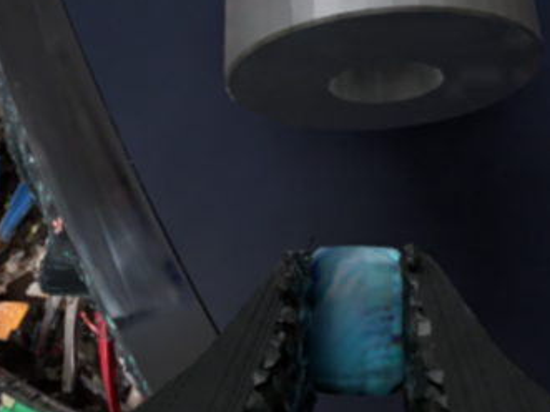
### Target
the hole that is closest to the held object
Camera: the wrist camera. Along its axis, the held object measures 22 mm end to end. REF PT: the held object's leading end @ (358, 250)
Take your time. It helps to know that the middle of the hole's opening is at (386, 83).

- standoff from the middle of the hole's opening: 30 mm
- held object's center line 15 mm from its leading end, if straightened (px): (366, 346)
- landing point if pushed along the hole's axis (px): (344, 70)
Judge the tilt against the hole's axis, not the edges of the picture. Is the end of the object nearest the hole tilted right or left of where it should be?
right
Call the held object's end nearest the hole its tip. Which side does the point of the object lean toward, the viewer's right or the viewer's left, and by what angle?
The viewer's right, 5°
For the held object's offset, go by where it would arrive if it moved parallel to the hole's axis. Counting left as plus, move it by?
-7 mm
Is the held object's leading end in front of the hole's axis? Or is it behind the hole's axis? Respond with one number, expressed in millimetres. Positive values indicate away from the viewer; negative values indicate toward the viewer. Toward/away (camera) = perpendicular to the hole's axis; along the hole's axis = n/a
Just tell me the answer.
-8
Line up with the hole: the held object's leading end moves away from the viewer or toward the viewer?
away
